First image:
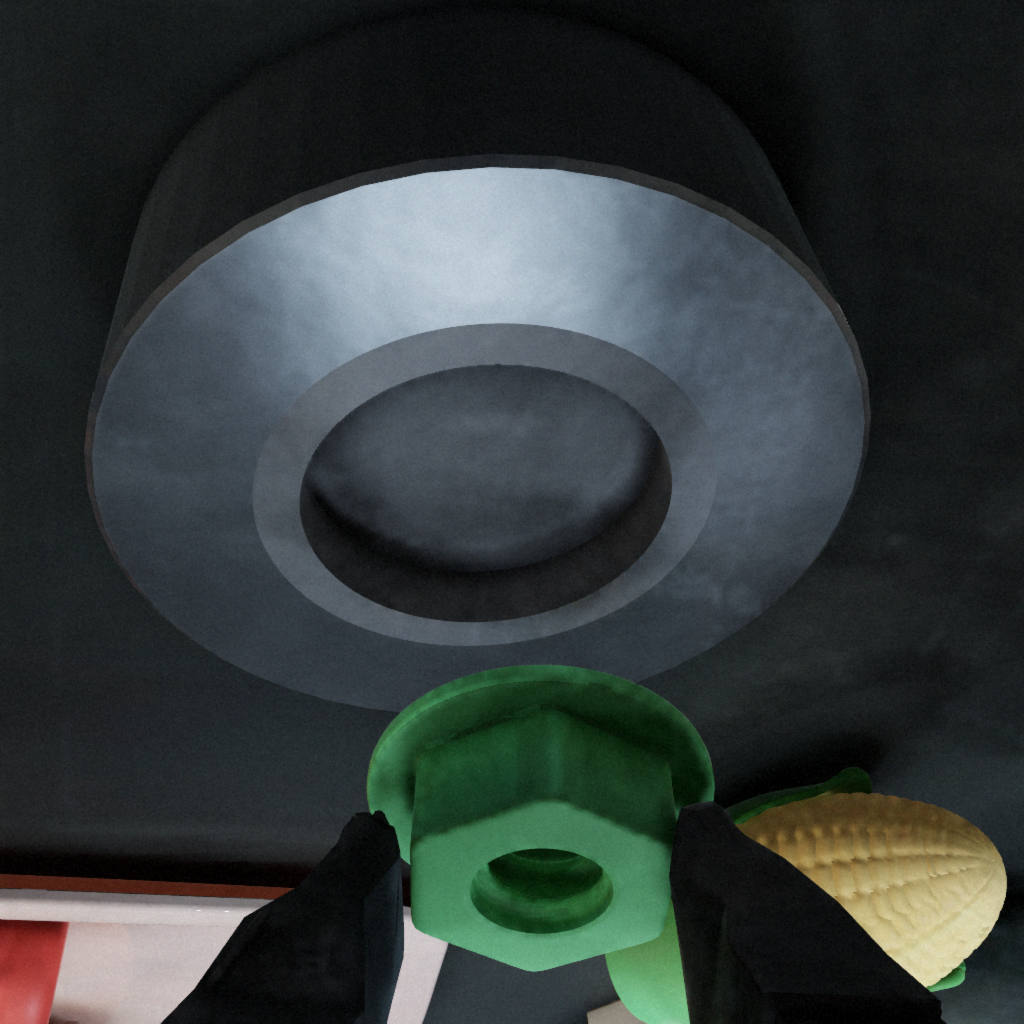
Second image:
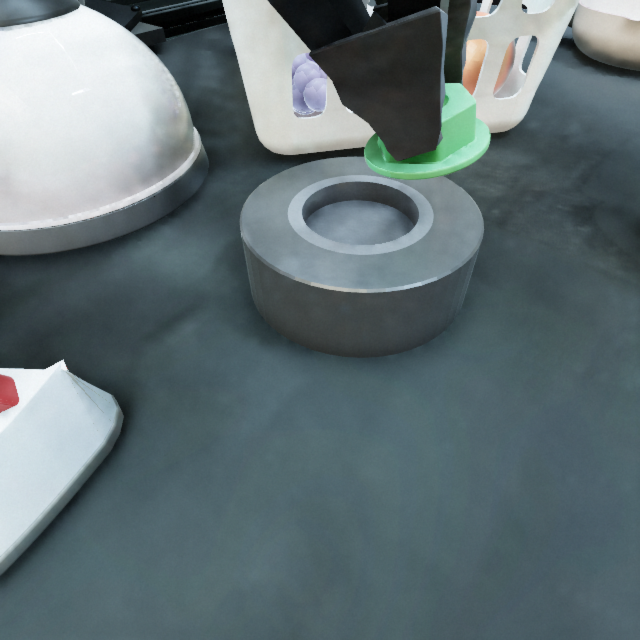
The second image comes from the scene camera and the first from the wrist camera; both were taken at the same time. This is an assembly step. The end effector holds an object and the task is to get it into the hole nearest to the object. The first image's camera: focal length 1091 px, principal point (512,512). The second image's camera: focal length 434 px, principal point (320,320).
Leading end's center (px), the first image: (539,784)
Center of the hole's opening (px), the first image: (488,509)
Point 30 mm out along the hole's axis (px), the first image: (514,769)
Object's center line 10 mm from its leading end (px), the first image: (541,869)
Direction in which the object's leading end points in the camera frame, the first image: [0.01, -0.60, 0.80]
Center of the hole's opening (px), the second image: (360,210)
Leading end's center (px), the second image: (425,147)
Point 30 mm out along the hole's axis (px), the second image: (365,115)
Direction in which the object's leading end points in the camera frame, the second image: [0.22, 0.66, 0.71]
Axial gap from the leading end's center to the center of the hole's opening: 22.1 mm
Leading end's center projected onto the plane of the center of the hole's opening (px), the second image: (414,215)
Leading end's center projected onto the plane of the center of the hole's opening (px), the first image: (519,609)
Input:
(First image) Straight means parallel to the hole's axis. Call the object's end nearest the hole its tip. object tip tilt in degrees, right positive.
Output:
4.7
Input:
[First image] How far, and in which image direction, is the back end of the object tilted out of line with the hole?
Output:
4.7° to the left
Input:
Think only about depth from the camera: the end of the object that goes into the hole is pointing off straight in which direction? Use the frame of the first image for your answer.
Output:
Away from the camera
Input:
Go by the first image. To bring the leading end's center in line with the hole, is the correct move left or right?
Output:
Left
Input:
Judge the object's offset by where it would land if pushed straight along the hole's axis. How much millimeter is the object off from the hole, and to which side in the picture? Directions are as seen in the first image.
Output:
2.2 mm to the right
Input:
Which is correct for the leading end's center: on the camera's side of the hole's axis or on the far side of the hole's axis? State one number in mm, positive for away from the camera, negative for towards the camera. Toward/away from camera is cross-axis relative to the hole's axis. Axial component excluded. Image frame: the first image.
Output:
17.3
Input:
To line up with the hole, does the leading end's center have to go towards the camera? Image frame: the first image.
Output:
Yes
